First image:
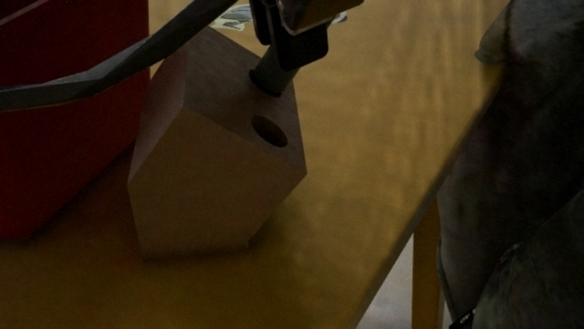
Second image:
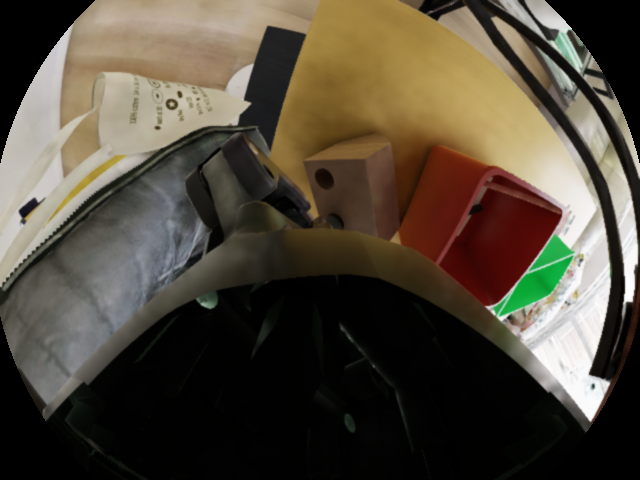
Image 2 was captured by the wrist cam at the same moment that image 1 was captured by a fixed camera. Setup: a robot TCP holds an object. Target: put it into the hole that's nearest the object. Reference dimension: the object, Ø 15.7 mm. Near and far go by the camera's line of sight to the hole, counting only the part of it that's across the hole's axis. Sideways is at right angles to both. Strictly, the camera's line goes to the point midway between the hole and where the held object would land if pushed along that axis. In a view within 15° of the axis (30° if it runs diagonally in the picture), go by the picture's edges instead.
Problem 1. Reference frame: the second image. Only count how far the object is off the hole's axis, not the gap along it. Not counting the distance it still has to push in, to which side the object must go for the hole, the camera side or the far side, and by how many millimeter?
To the camera side, 1.6 mm.

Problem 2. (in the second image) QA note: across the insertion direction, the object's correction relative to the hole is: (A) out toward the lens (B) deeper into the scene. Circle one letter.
A

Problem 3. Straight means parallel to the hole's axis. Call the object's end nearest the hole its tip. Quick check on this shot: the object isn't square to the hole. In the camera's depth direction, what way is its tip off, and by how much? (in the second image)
Away from the camera, 5.0°

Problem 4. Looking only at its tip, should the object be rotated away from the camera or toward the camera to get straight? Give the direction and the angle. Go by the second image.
Toward the camera, 5.0°

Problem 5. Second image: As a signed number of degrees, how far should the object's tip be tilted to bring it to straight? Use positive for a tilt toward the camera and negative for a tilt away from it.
+5.0°
